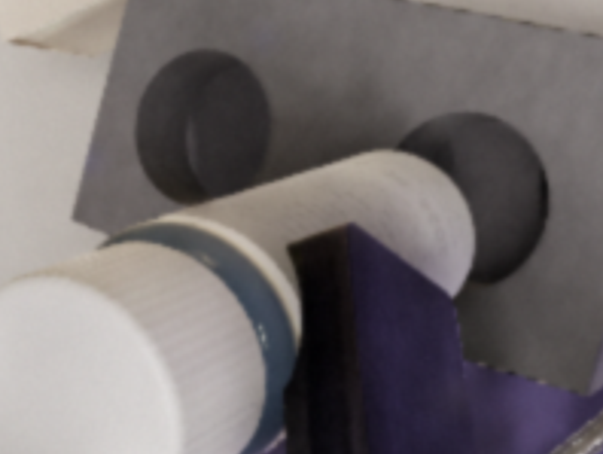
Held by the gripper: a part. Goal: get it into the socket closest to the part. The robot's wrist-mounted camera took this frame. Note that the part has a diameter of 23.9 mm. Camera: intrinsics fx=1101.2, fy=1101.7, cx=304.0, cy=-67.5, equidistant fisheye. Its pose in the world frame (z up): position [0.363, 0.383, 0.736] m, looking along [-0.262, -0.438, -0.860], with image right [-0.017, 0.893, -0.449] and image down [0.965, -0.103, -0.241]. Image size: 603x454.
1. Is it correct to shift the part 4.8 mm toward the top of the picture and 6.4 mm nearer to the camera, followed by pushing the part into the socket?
Not yet. Swing the part's tail end 10° toward the top of the picture and 4° further from the camera, pivoting on its leading end. Then make that move, and guide it straight in.
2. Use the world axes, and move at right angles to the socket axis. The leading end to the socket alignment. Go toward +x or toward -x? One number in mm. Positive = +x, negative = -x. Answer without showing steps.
-4.7
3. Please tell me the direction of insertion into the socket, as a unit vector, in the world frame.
[0.00, 0.00, -1.00]
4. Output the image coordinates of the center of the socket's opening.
(461, 200)
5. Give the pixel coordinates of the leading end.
(395, 234)
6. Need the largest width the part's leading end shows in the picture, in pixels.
168 px
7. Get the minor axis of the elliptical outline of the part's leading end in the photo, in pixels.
158 px
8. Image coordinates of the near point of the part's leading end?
(477, 234)
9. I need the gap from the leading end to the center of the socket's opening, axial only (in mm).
9.1 mm
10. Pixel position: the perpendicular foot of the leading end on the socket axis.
(439, 199)
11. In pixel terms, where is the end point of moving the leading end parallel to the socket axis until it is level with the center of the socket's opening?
(418, 233)
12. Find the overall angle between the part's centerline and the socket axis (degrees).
11°
